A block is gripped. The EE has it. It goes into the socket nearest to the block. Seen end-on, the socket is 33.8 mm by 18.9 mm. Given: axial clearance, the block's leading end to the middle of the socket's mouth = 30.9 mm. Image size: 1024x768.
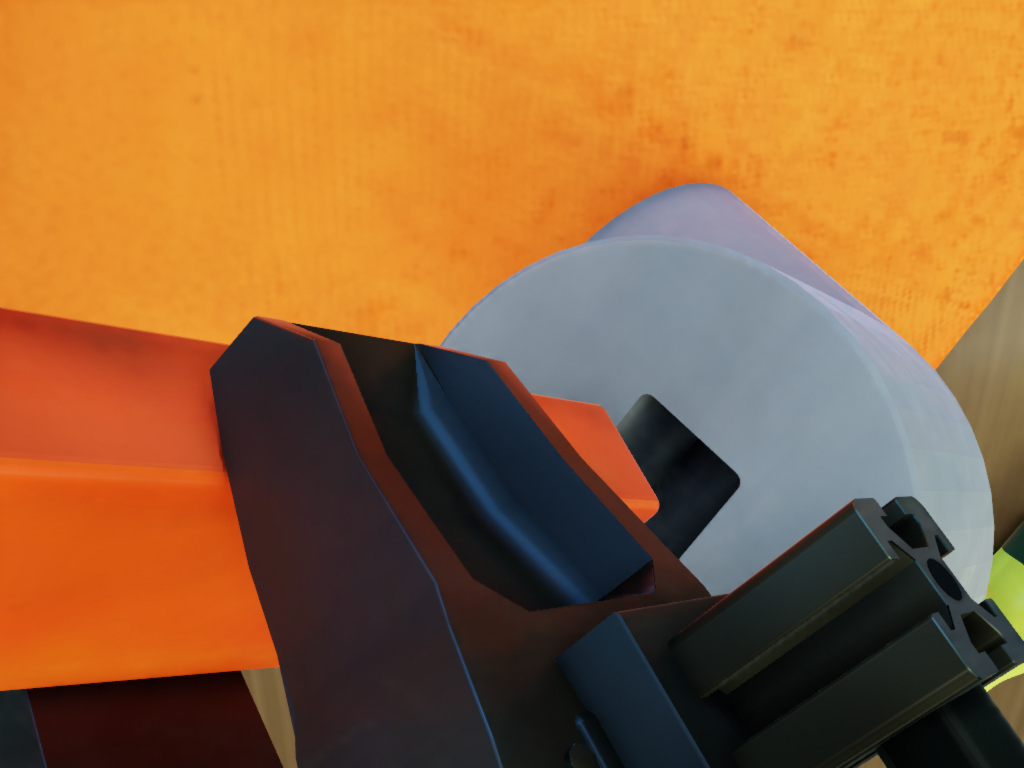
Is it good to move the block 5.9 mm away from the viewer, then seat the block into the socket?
No. Tilt the block's tail end 3 degrees toward the bottom of the picture and 9 degrees toward the viewer, pivoting on its leading end. Twist it 13 degrees anticlockwise, as seen from its tail end. Then make that move, and guide it straight in.
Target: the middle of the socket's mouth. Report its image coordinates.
(618, 526)
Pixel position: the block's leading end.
(548, 529)
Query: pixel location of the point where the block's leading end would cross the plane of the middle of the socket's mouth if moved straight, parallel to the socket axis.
(657, 524)
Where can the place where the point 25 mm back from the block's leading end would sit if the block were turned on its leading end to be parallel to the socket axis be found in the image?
(424, 535)
